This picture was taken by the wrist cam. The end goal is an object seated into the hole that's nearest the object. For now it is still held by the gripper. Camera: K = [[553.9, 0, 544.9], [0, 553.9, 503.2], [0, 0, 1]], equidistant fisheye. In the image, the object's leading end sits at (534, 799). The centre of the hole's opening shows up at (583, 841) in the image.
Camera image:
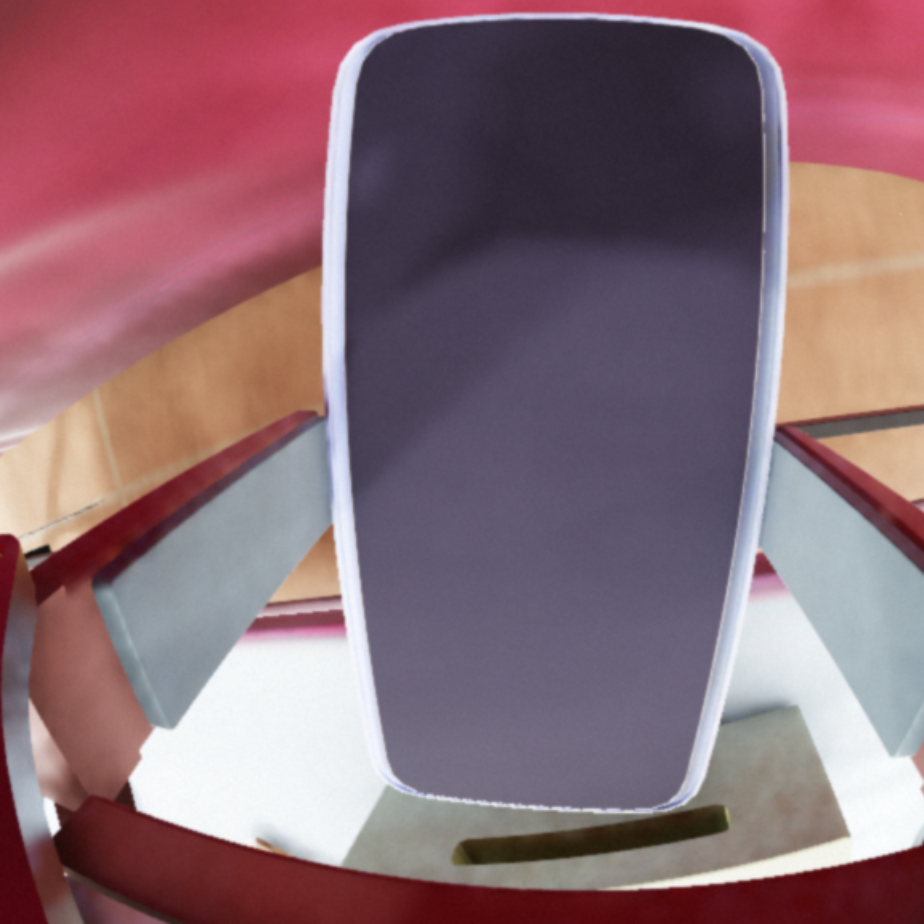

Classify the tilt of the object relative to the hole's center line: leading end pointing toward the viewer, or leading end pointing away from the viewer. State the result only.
Away

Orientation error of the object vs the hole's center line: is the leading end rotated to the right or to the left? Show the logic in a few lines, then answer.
Leading end at (534, 799)
50 mm back along its center line: (539, 626)
If it were straight, that would be at (455, 623)
The difference has a component of 75.2 px to the right
At about 5.03 px/mm, that's 75.2 / 5.03 = 15.0 mm
Its tail end leans asin(15.0 / 50) = 17° that way, so its leading end points to the left
=> Left

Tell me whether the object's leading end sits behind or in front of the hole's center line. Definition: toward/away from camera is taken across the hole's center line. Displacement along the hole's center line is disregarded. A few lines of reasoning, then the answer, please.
Leading end at (534, 799), hole at (583, 841)
Gap along the axis ≈ 25.4 mm
Pushed straight in, it lands at (565, 862)
Its miss has a component of 11.7 px toward the viewer
Scale that way ≈ 2.53 px/mm
Offset = 11.7 / 2.53 = 4.6 mm
=> In front

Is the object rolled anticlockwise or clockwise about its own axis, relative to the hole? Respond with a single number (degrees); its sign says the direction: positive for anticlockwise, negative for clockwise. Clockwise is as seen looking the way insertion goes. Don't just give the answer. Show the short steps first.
Across its leading end, its midline runs from (402, 784) to (669, 803)
Matched to the hole, that would run from (405, 778) to (670, 810)
So it's rolled about 4° anticlockwise
=> +4
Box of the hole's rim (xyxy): [451, 806, 728, 865]
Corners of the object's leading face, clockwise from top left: (406, 772), (667, 790), (671, 816), (397, 796)
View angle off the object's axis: 41 degrees
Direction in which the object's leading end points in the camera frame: [-0.03, 0.95, 0.31]
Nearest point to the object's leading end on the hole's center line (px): (554, 778)
